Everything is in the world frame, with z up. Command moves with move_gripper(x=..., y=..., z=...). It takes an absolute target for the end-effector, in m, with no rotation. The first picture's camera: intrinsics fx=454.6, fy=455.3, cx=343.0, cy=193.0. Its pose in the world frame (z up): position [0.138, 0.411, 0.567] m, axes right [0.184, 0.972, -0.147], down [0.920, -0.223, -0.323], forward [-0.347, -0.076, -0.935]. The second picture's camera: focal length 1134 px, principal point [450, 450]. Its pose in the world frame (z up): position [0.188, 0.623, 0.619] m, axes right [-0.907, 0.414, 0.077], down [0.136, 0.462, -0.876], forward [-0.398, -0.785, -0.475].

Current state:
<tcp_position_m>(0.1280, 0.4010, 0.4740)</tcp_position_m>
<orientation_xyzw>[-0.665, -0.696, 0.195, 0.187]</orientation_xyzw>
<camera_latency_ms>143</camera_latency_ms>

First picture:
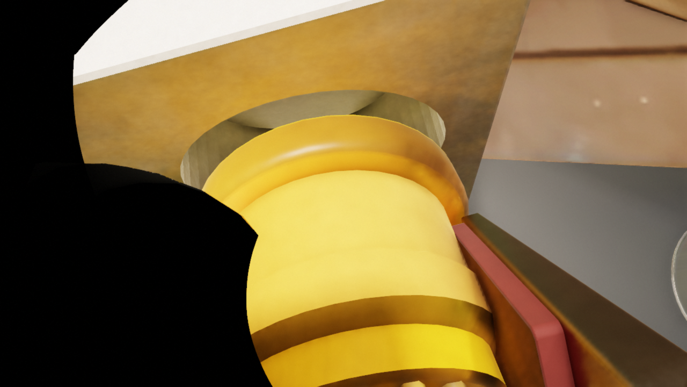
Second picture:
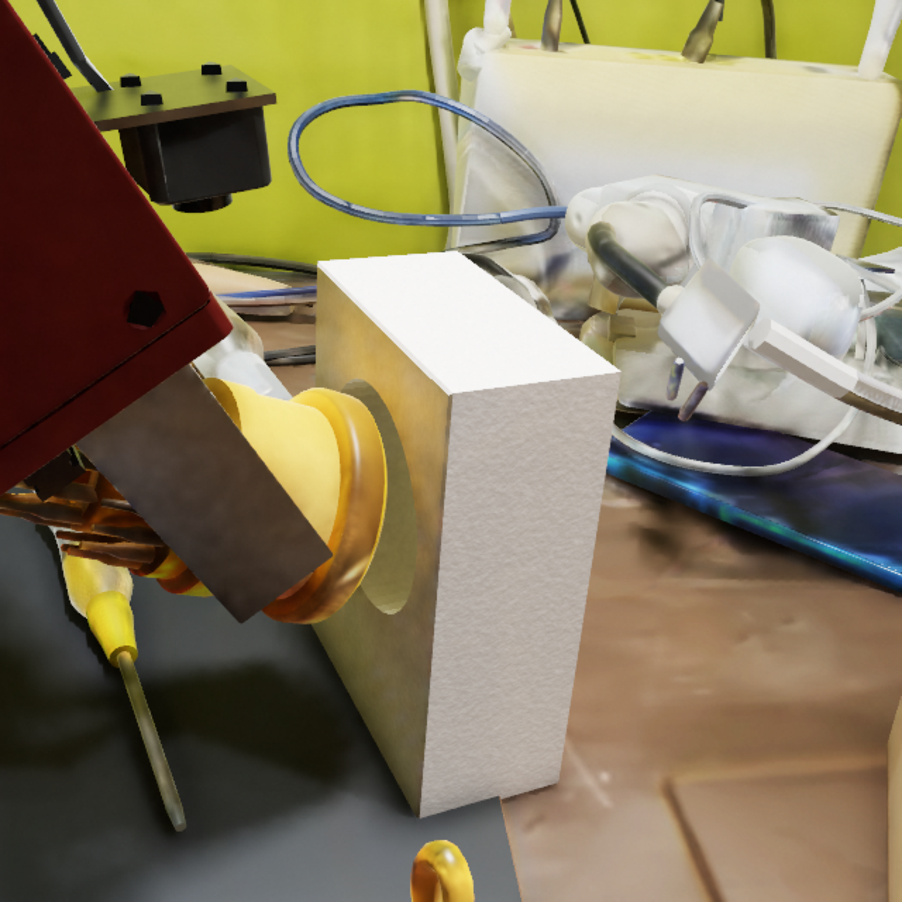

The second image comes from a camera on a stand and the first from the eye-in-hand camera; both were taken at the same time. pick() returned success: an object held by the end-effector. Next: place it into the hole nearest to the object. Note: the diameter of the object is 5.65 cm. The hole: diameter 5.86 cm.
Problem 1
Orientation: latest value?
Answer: [-0.665, -0.696, 0.195, 0.187]
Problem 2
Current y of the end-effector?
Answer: 0.4010 m
